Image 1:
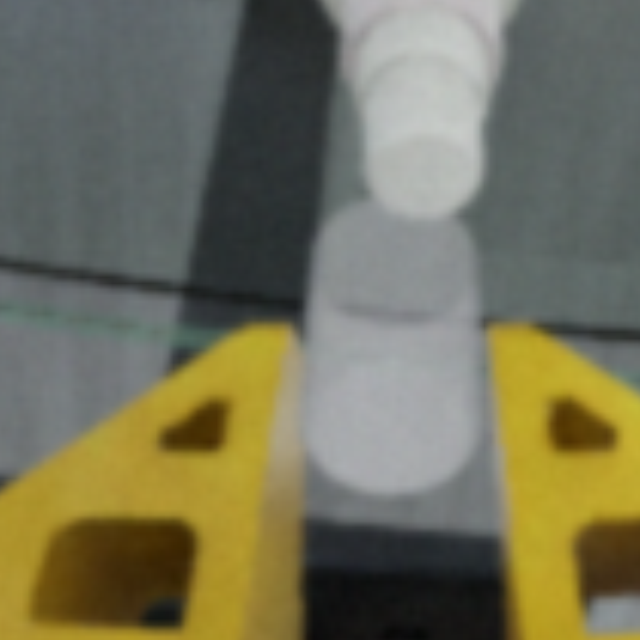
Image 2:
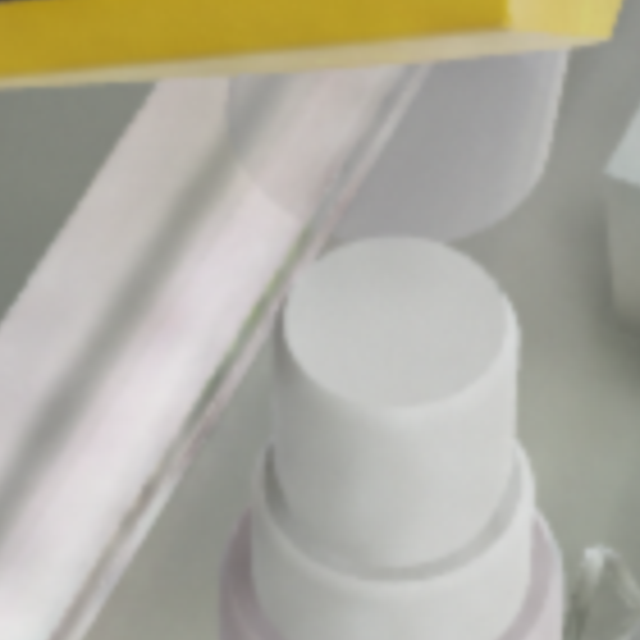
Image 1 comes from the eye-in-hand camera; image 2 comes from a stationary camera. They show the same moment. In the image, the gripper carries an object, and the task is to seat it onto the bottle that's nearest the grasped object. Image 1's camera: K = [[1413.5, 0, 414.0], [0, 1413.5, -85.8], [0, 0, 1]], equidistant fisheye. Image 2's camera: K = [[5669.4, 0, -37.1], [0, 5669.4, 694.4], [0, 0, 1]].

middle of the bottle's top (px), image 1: (422, 177)
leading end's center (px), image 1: (394, 264)
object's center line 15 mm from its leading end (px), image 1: (391, 362)
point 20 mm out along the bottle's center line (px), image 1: (421, 310)
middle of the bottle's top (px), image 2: (396, 319)
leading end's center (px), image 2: (388, 119)
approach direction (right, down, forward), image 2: [0.04, 0.59, 0.80]
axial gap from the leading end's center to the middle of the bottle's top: 12 mm
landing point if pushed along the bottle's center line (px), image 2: (383, 274)
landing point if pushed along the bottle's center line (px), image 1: (397, 188)
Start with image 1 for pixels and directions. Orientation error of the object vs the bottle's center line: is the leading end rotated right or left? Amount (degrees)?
0°
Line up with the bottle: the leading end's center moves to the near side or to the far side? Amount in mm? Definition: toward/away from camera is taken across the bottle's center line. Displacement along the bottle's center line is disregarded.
2 mm to the near side
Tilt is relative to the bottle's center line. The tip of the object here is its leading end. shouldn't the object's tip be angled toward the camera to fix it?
yes
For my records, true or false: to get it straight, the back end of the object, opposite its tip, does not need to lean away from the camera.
False
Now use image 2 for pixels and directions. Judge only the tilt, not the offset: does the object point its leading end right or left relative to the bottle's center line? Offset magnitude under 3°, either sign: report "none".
left
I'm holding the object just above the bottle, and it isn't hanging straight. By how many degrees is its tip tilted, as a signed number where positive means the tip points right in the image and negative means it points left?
-6°
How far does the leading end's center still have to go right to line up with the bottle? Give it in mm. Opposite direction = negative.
1
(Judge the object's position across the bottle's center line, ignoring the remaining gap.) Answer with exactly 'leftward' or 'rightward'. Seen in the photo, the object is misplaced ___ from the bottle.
leftward
